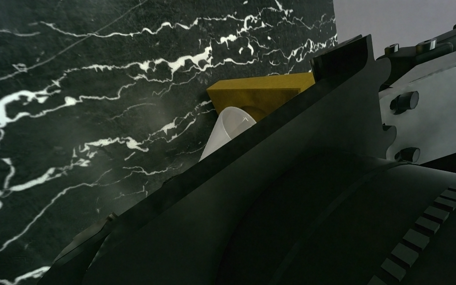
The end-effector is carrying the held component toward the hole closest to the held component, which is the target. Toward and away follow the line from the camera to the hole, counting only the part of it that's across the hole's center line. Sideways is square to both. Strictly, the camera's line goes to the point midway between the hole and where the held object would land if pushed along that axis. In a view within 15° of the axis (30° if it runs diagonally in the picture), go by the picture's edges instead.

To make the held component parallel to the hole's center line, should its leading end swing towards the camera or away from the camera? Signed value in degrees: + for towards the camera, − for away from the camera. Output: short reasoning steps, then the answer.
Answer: If it were straight, the held component would be seen about 61° from end-on
It's seen about 58° from end-on
Its back end leans 61 - 58 = 3° towards the camera, so its leading end points away from the camera
=> +3

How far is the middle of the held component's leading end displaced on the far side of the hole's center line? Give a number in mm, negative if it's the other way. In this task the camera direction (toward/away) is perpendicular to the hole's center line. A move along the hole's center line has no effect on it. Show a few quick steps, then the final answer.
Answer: Leading end at (241, 131), hole at (257, 132)
Gap along the axis ≈ 5.0 mm
Pushed straight in, it lands at (244, 129)
Its miss has a component of 7.0 px away from the camera
Scale that way ≈ 0.51 px/mm
Offset = 7.0 / 0.51 = 13.7 mm
=> +13.7

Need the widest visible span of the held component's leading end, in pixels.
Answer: 57 px

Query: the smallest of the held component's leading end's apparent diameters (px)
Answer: 30 px

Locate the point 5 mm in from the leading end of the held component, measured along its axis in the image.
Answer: (238, 134)

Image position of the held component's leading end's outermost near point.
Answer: (253, 118)

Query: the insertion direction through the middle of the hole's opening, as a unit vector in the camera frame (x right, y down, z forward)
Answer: [0.68, -0.63, 0.37]

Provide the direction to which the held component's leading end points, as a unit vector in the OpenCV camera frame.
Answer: [0.69, -0.59, 0.42]

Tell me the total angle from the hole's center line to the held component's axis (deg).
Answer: 4 degrees
